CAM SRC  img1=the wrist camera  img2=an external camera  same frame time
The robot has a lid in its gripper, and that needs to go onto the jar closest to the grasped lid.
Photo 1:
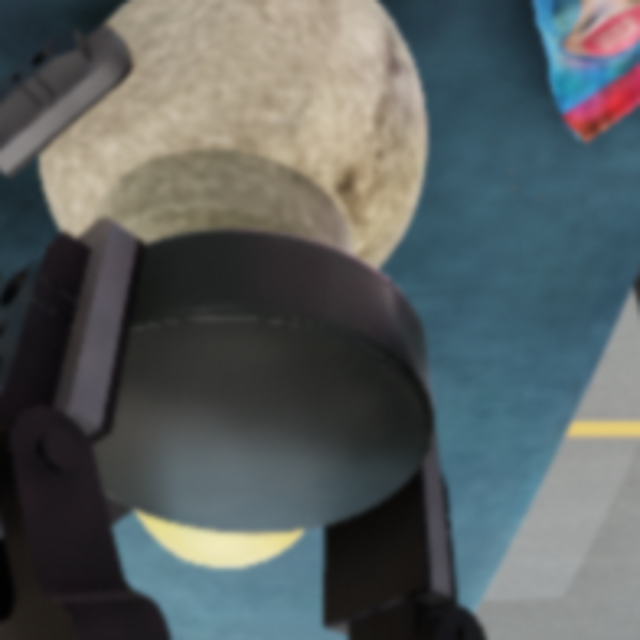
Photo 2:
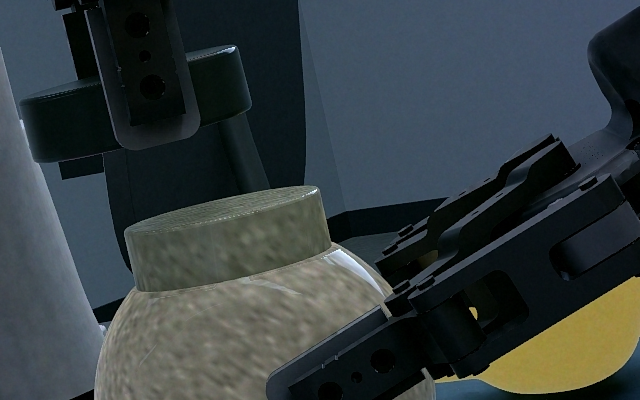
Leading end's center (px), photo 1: (245, 357)
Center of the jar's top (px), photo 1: (213, 308)
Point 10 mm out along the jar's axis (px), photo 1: (209, 347)
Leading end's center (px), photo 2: (143, 135)
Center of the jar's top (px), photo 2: (221, 208)
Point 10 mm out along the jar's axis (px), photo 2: (213, 172)
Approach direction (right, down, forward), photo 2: [0.21, 0.97, 0.10]
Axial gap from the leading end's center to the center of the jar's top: 24.4 mm
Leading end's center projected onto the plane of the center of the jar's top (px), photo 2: (163, 223)
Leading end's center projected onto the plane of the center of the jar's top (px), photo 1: (254, 255)
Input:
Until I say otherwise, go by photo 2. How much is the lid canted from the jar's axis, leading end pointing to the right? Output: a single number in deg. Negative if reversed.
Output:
+2
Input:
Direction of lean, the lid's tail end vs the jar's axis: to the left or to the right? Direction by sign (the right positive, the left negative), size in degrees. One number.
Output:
-2
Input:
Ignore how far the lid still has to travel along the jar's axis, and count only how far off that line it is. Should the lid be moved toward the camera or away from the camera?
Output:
away from the camera
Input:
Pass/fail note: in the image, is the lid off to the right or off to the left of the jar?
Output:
Off to the left
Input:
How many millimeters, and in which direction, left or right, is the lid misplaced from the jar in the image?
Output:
16.1 mm, left
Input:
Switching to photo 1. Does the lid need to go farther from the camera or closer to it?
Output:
Farther from the camera, by 16.2 mm.
